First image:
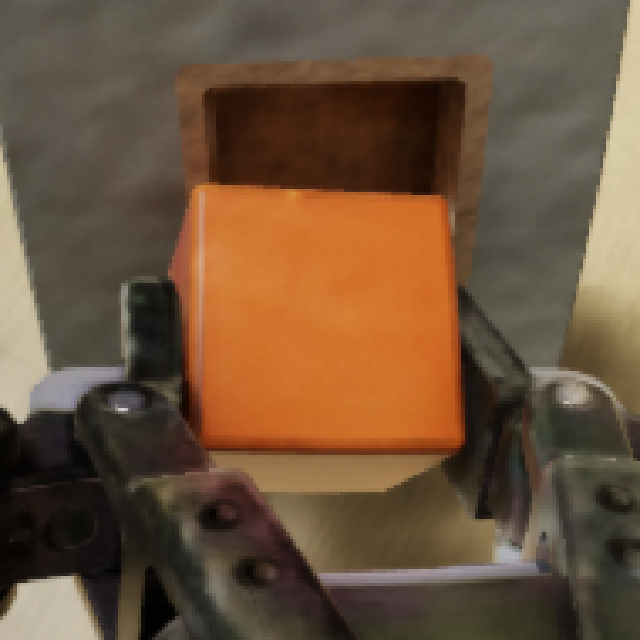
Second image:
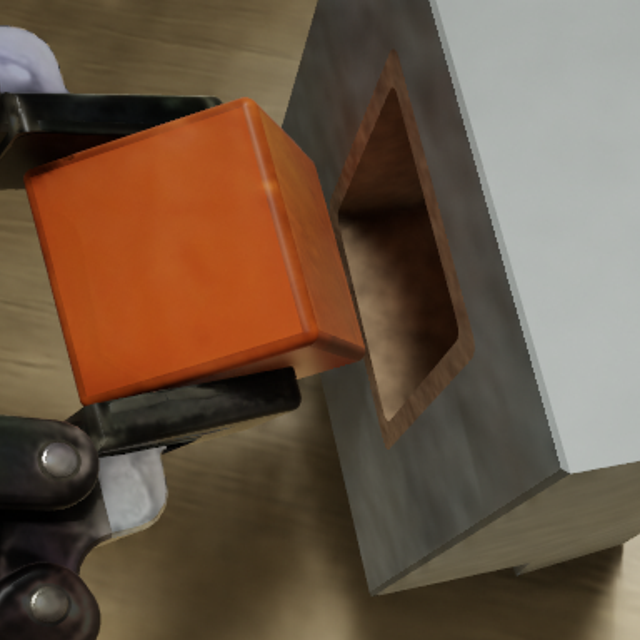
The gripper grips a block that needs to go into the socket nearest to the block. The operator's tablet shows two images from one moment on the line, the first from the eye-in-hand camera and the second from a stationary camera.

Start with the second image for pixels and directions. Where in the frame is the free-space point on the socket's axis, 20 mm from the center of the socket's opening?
(274, 279)
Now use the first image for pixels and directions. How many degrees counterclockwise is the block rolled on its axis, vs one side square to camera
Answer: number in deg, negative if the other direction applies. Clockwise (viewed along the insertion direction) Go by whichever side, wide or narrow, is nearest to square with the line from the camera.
-12.3
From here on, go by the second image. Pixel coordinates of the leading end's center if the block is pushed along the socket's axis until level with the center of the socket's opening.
(380, 232)
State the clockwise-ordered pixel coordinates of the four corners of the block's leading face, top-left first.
(252, 90), (315, 157), (369, 358), (319, 341)
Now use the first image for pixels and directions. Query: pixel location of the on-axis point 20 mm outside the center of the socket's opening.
(341, 268)
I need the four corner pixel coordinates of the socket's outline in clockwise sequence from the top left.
(202, 86), (467, 77), (447, 277), (216, 284)
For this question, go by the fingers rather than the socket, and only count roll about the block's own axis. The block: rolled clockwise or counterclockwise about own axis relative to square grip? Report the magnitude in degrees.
Clockwise, 1.0°
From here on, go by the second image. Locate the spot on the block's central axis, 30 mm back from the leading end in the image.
(152, 289)
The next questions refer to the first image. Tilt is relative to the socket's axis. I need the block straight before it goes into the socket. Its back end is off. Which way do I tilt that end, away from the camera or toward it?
Toward the camera.
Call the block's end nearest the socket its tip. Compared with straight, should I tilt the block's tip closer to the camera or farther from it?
Farther from the camera.
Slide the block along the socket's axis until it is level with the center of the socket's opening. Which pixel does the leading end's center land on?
(296, 191)
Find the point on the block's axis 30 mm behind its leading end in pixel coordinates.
(300, 415)
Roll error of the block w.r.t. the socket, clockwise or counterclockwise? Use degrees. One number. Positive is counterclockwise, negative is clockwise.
-11.3
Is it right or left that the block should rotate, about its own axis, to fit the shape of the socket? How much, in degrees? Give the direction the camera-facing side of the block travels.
Left, 11.3°
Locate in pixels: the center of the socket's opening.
(334, 189)
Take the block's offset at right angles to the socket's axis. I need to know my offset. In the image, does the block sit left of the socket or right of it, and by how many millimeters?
Left of it, 6.5 mm
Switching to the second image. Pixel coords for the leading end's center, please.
(317, 238)
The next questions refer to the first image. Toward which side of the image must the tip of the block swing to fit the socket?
Left
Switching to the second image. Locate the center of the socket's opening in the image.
(389, 266)
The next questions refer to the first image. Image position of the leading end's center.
(298, 234)
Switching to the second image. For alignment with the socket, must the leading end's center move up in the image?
No
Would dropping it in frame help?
Yes
